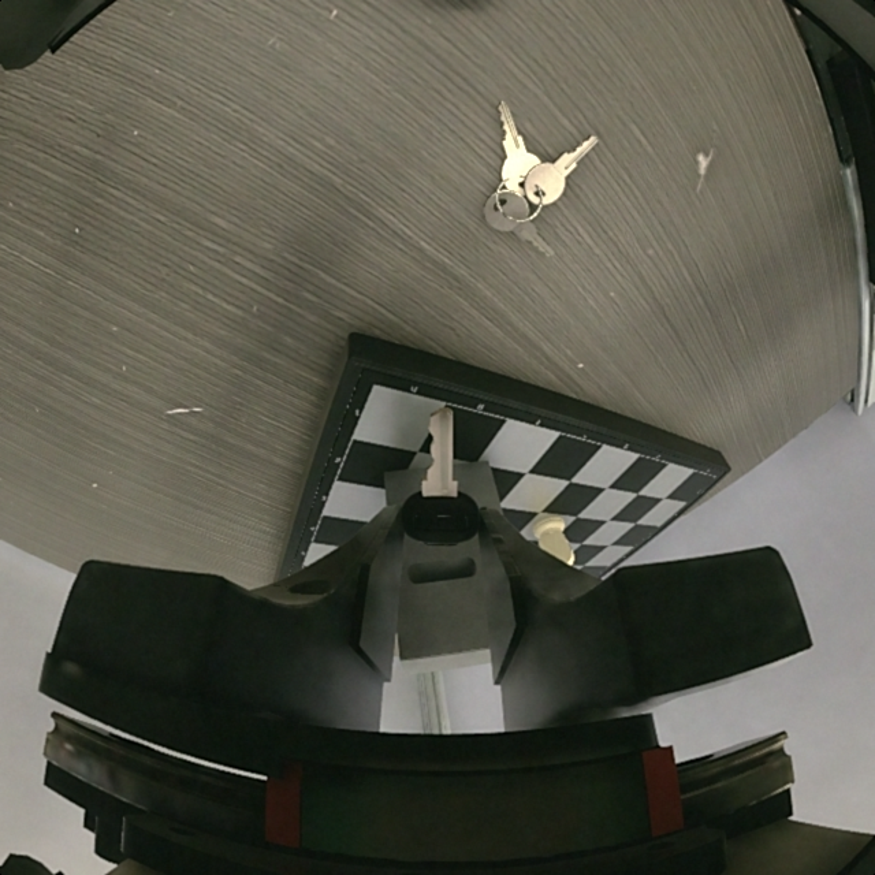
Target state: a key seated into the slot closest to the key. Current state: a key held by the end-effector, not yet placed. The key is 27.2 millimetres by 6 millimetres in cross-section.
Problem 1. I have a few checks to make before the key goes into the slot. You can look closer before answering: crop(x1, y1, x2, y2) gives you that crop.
crop(260, 390, 570, 700)
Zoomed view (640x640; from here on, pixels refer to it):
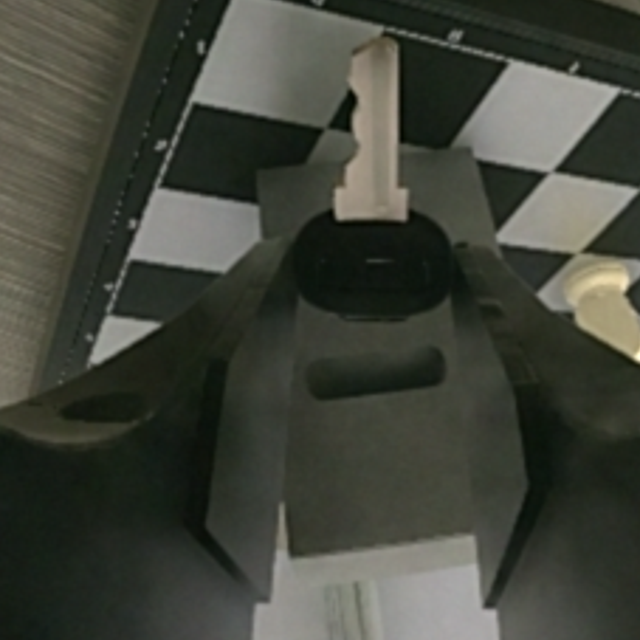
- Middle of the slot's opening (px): (376, 372)
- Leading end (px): (373, 310)
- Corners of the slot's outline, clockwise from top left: (303, 360), (442, 342), (450, 384), (307, 402)
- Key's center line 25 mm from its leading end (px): (371, 228)
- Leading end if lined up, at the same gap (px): (374, 273)
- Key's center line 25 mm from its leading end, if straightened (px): (371, 232)
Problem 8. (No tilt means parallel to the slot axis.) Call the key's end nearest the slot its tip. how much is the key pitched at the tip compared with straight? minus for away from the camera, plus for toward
+2°
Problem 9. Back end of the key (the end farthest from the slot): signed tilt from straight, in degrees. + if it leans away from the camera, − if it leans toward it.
2°
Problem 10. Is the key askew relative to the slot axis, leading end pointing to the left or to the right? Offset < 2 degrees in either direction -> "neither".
neither
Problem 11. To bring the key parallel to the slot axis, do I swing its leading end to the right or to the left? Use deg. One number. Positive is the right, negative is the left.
0
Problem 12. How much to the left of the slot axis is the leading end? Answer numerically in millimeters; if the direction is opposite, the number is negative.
+0.3
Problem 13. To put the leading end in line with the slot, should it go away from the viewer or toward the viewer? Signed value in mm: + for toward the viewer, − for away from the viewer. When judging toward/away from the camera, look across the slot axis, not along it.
-8.0
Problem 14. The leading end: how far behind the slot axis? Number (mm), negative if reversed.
-8.0
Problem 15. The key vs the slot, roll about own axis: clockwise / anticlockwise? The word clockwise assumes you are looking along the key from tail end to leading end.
Clockwise
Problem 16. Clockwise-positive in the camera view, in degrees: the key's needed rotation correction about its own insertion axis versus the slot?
-10°
